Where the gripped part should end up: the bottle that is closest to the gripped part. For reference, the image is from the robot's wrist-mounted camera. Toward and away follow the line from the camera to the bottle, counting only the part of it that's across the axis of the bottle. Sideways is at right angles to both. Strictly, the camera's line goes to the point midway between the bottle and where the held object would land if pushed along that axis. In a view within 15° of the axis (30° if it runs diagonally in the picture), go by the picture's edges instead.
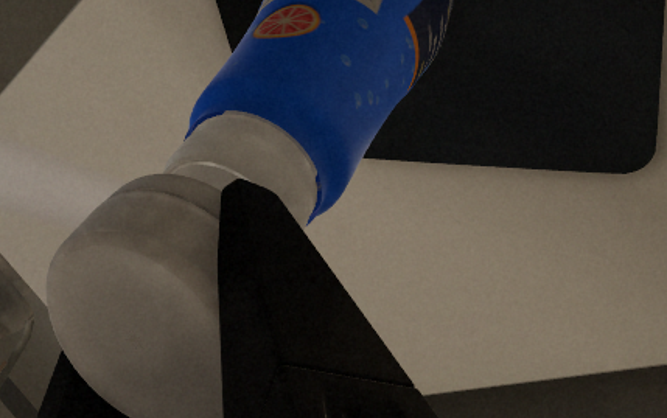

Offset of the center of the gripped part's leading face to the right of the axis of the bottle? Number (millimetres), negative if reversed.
0.1

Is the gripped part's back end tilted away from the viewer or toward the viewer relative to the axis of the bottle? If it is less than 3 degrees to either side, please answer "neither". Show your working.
If it were straight, the gripped part would be seen about 56° from end-on
It's seen about 47° from end-on
Its back end leans 56 - 47 = 9° toward the viewer, so its leading end points away from the viewer
So: toward

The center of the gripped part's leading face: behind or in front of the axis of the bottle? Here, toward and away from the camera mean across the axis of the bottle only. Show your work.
Leading end at (190, 264), bottle at (219, 218)
Gap along the axis ≈ 15.7 mm
Pushed straight on, it lands at (224, 212)
Its miss has a component of 7.9 px toward the viewer
Scale that way ≈ 2.99 px/mm
Offset = 7.9 / 2.99 = 2.6 mm
So: in front
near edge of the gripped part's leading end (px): (236, 196)
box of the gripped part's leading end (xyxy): [104, 170, 290, 353]
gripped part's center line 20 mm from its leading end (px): (135, 339)
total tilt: 9 degrees
